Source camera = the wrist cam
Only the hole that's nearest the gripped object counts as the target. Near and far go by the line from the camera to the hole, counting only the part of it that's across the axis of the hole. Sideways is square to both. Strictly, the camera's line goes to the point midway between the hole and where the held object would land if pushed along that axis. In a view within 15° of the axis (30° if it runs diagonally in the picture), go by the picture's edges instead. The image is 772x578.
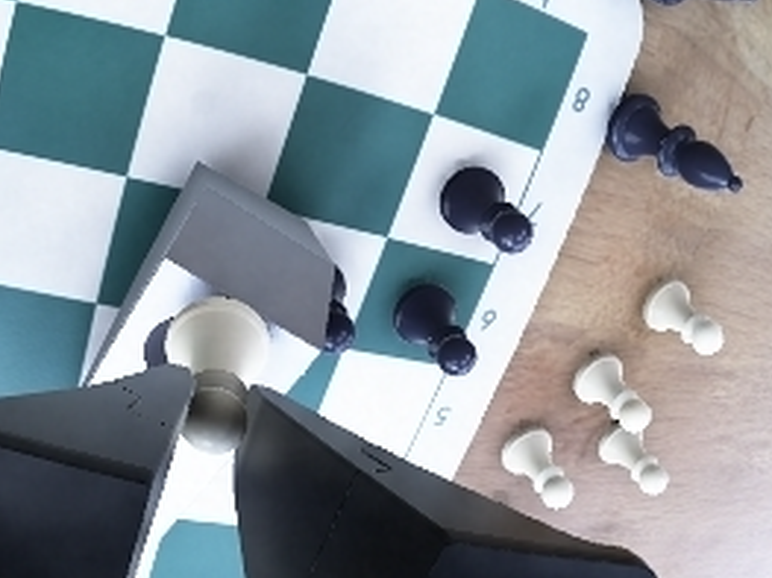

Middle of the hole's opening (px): (194, 360)
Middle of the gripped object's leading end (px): (217, 340)
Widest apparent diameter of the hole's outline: 107 px
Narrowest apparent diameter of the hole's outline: 83 px
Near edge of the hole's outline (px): (210, 319)
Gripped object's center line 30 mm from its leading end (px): (213, 433)
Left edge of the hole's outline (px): (144, 341)
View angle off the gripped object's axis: 31°
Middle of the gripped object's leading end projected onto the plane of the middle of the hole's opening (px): (221, 331)

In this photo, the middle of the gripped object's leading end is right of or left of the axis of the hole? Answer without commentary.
Right

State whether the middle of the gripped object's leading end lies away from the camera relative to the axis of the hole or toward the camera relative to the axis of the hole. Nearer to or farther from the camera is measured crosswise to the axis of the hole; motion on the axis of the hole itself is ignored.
Toward

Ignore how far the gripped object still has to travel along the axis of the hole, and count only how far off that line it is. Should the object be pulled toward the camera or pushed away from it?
pushed

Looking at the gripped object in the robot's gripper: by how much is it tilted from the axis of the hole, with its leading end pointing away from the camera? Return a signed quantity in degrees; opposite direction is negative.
6

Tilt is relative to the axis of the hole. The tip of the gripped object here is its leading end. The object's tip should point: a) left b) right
b
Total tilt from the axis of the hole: 11°
